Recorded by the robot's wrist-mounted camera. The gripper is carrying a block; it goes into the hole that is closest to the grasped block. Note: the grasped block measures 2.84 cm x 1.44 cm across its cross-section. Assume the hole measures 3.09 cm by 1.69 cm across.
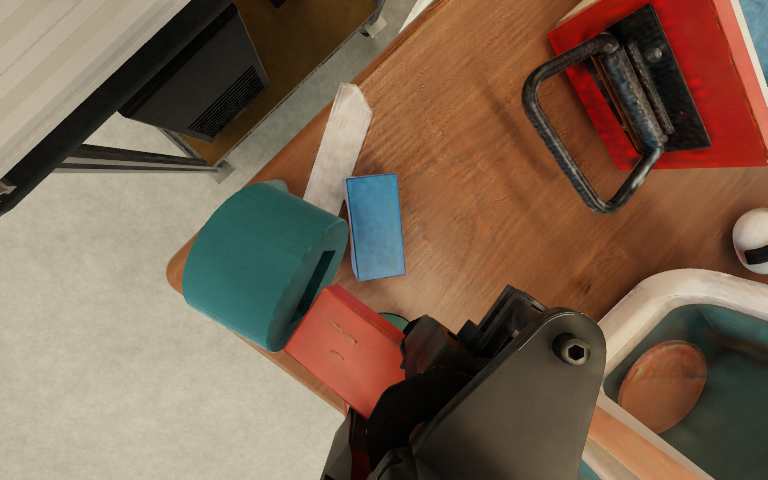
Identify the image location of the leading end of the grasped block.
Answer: [310, 314]
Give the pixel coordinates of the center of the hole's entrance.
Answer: [313, 285]
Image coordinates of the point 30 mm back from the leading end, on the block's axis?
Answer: [374, 364]
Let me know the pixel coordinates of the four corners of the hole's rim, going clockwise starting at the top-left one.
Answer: [323, 251], [336, 250], [305, 315], [288, 324]
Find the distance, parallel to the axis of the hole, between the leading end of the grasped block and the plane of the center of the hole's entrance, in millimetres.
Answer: 5 mm
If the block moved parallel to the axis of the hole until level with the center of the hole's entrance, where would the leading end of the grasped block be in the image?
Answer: [298, 308]
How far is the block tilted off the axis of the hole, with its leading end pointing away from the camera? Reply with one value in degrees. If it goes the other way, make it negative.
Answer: 2
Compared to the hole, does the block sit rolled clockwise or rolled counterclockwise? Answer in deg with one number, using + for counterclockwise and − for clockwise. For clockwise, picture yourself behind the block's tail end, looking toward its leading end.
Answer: 0
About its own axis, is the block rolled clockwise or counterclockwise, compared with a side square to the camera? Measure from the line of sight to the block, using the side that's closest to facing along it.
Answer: counterclockwise
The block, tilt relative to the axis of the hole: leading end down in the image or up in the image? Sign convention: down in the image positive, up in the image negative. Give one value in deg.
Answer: -9
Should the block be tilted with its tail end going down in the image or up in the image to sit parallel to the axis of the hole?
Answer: up
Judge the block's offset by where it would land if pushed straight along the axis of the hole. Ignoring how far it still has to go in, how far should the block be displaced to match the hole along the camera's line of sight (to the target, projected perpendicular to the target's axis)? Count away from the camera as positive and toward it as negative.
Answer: +4 mm
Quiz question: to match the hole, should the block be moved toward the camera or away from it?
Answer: Away from it
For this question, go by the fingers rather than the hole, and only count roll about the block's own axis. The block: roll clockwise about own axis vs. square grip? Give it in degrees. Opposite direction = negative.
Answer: 1
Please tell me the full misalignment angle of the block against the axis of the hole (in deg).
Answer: 9°
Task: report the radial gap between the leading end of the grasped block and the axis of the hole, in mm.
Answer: 11 mm
